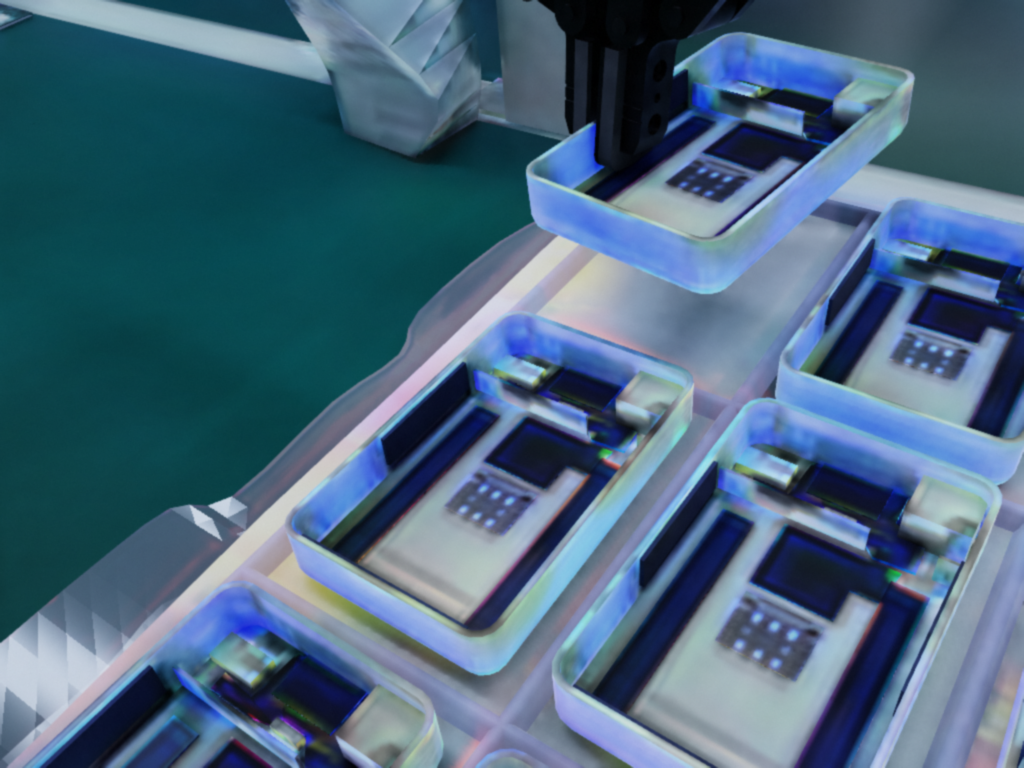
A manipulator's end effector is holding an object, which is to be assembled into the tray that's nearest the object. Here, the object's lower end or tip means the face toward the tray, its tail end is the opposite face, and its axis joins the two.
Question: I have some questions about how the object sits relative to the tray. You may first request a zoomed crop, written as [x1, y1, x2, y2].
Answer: [370, 90, 990, 710]
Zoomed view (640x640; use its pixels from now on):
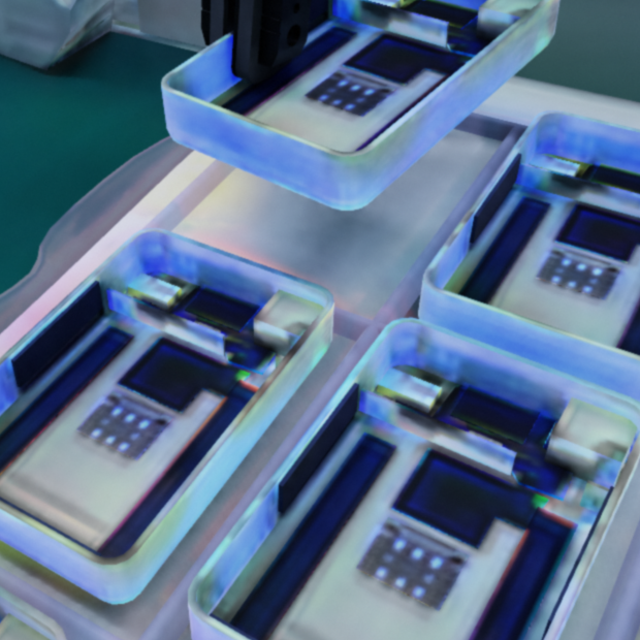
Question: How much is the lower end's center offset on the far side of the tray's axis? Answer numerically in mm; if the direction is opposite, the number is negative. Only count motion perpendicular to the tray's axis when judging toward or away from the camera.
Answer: -21.3
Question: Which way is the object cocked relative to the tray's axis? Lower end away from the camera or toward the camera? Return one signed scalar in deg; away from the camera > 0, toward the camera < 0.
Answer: 2
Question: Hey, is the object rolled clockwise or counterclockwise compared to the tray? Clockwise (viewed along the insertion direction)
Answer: Clockwise
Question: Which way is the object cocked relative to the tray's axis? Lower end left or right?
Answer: Right
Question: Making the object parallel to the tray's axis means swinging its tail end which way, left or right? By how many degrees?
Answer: Right, 2°
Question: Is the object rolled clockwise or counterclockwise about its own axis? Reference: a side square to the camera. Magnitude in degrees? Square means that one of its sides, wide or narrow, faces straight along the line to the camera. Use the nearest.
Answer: Clockwise, 34°
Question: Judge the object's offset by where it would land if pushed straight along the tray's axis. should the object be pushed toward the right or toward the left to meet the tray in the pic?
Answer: toward the left
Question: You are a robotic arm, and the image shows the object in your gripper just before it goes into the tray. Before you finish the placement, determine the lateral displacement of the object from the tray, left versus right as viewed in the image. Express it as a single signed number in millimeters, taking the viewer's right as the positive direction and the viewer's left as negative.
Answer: +6.4 mm
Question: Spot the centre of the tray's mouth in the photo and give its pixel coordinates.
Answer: (338, 179)
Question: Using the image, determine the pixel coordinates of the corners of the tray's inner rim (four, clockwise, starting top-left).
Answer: (143, 237), (312, 76), (515, 125), (372, 320)
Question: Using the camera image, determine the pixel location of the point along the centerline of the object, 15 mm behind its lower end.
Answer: (365, 43)
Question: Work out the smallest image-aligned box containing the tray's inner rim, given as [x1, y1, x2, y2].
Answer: [143, 76, 515, 320]
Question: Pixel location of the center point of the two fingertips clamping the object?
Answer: (252, 45)
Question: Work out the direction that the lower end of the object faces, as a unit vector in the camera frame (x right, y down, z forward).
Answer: [0.13, 0.73, 0.67]
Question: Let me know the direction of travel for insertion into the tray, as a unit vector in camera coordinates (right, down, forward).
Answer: [0.08, 0.75, 0.66]
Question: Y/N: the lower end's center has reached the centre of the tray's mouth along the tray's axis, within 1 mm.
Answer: No
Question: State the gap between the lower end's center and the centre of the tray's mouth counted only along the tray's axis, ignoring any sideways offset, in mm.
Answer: 47.2 mm
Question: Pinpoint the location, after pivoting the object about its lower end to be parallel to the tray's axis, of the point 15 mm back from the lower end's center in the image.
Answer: (367, 42)
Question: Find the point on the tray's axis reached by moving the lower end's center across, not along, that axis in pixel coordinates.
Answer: (344, 54)
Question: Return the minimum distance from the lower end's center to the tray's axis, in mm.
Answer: 22.3 mm
